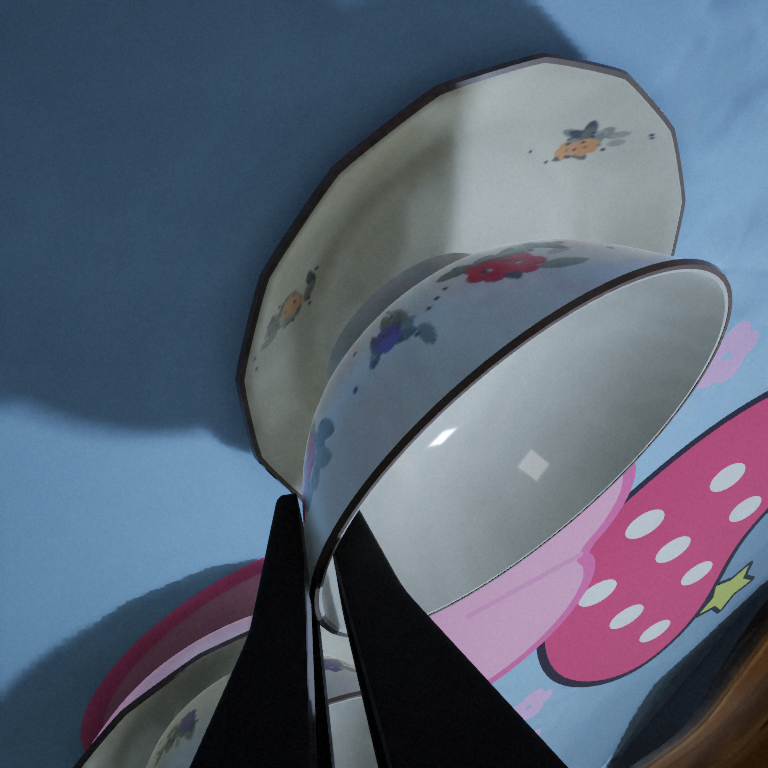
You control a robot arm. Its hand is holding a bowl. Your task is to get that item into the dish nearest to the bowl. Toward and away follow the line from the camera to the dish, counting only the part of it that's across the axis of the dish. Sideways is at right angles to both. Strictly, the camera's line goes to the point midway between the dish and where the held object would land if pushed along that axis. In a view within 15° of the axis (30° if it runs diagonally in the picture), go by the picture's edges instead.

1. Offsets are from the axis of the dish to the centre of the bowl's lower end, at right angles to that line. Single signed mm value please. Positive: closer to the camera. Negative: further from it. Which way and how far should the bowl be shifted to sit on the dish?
-22

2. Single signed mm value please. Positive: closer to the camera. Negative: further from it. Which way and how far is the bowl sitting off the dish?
22

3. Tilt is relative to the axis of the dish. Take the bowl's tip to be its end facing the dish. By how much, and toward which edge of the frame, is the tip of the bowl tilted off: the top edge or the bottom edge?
2° toward the top edge

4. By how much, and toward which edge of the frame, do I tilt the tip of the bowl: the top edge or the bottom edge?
2° toward the bottom edge

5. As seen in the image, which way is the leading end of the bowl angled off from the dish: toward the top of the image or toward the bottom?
top

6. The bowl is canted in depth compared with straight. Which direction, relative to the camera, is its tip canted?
Toward the camera

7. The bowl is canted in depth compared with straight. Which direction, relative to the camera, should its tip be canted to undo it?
Away from the camera
